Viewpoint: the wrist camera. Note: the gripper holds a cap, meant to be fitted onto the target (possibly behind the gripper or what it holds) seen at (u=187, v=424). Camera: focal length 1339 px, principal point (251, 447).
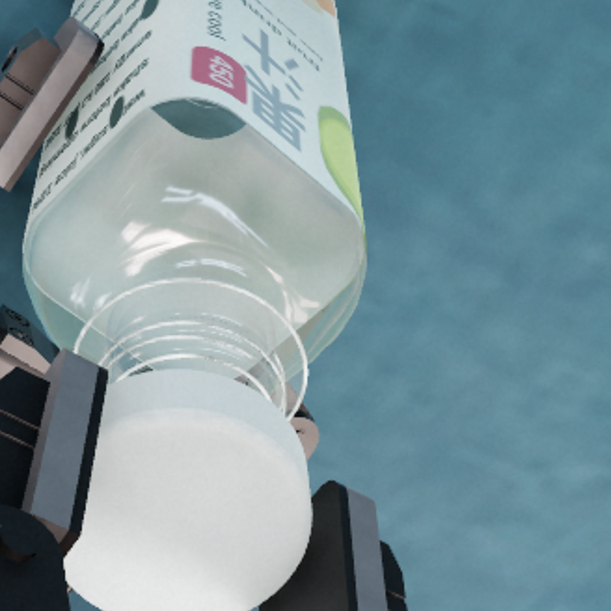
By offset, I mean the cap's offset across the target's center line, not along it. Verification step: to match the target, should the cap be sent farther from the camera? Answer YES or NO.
YES
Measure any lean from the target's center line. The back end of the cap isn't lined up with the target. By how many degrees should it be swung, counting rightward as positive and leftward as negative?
-2°
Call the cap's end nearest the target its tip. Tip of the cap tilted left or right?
Left
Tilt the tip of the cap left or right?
Right
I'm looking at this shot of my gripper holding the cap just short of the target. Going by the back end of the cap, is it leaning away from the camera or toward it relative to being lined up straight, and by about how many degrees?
Toward the camera, 10°
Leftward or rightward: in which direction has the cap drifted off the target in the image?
Leftward
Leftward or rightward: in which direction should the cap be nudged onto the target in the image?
Rightward
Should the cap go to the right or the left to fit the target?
It should go to the right.
